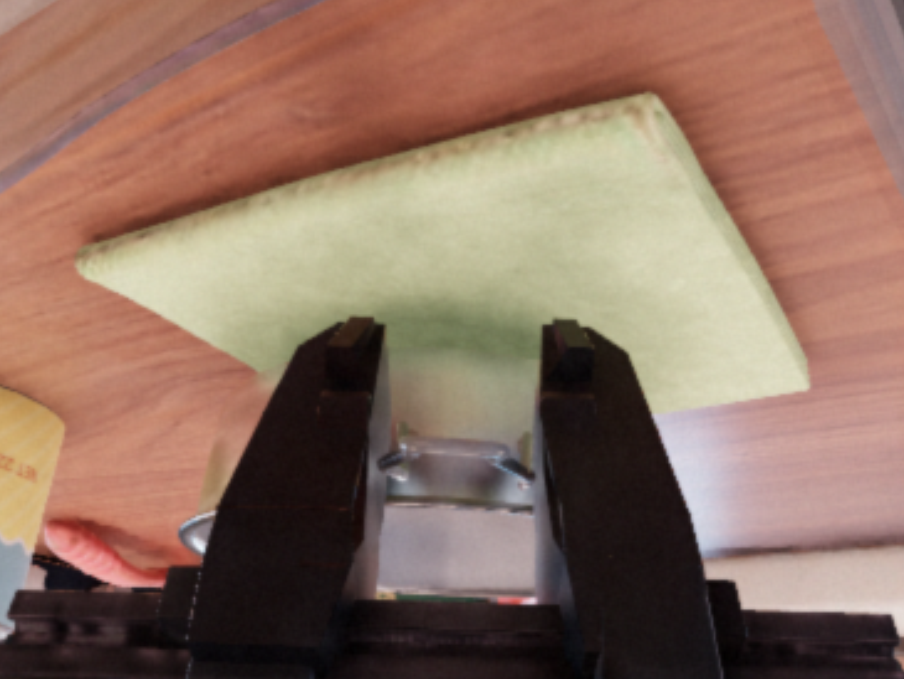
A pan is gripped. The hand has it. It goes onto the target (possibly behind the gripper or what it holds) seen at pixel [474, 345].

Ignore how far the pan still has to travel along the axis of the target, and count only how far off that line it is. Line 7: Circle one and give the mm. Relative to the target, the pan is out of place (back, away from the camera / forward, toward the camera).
Back, away from the camera, 25.3 mm
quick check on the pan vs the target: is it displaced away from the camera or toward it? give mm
away from the camera, 25.3 mm
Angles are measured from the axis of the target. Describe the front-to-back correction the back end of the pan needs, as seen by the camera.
Leaning toward the camera
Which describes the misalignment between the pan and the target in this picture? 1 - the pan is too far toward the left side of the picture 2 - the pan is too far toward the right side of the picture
1
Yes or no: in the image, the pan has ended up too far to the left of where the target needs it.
Yes
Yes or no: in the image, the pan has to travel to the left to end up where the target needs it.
No
